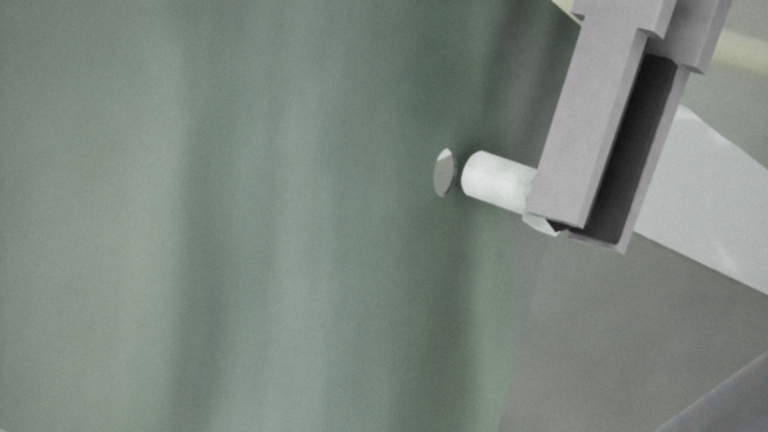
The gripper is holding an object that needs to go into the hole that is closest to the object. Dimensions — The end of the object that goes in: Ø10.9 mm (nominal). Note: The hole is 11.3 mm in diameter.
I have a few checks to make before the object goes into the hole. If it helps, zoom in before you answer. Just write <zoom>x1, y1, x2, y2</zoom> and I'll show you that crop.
<zoom>430, 120, 570, 260</zoom>
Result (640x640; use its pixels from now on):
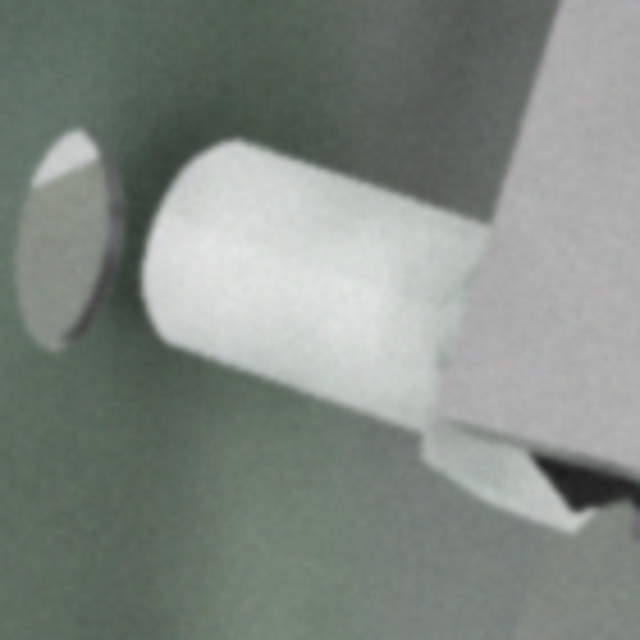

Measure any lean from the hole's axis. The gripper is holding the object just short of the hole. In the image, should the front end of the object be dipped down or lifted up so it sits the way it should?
down

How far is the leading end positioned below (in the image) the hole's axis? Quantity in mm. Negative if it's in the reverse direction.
-1.1

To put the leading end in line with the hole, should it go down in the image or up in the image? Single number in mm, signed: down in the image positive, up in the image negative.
1.1

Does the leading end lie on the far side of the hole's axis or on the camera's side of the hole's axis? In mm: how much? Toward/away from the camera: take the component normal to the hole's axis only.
Far side, 6.7 mm

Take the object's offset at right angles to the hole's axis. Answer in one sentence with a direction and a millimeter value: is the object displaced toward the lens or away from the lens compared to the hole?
It is displaced 6.7 mm away from the lens.
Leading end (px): [197, 239]
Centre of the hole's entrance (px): [69, 239]
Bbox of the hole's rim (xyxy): [14, 129, 123, 349]
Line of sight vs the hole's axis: 62°
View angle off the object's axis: 61°
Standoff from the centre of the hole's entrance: 3.7 mm
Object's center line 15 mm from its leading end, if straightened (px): [458, 282]
